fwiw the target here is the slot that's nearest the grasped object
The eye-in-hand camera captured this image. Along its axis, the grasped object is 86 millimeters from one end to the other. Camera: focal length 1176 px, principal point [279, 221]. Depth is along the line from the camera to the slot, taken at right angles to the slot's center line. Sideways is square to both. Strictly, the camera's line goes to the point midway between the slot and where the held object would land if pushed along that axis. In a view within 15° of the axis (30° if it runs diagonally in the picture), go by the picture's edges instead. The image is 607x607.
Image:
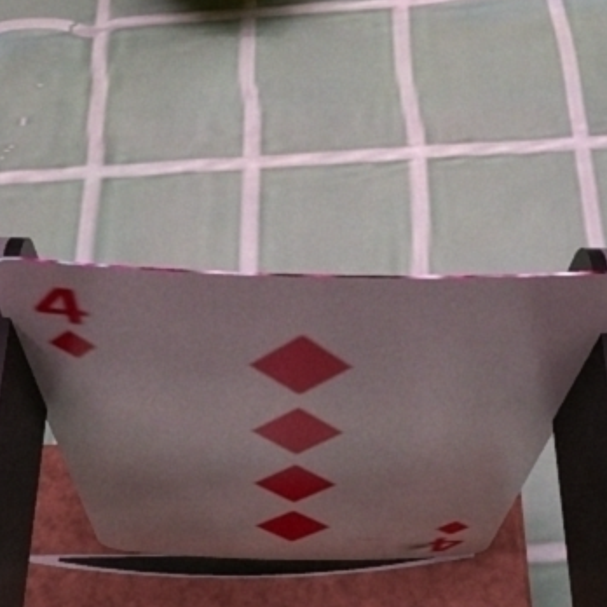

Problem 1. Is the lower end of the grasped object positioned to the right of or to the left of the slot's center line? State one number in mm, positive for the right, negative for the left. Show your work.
Lower end at [293, 554], slot at [243, 565]
Gap along the axis ≈ 6.3 mm
Pushed straight in, it lands at [296, 566]
Its miss has a component of 49.4 px to the right
Scale that way ≈ 6.62 px/mm
Offset = 49.4 / 6.62 = 7.5 mm
Final answer: 7.5
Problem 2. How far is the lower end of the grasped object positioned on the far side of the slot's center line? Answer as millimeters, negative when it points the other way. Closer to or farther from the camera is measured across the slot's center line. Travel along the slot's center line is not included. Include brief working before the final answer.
Lower end at [293, 554], slot at [243, 565]
Gap along the axis ≈ 6.3 mm
Pushed straight in, it lands at [296, 566]
Its miss has a component of 21.7 px nearer to the camera
Scale that way ≈ 6.52 px/mm
Offset = 21.7 / 6.52 = 3.3 mm
Final answer: -3.3
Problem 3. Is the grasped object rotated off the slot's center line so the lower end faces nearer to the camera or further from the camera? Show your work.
Lower end at [293, 554]
50 mm back along its center line: [300, 428]
If it were straight, that would be at [252, 427]
The difference has a component of 17.7 px nearer to the camera
At about 8.43 px/mm, that's 17.7 / 8.43 = 2.1 mm
Its top leans asin(2.1 / 50) = 2° that way, so its lower end points further from the camera
Final answer: Further
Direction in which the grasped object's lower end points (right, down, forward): [0.00, 0.52, 0.85]
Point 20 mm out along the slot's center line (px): [225, 525]
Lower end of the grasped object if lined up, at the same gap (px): [238, 553]
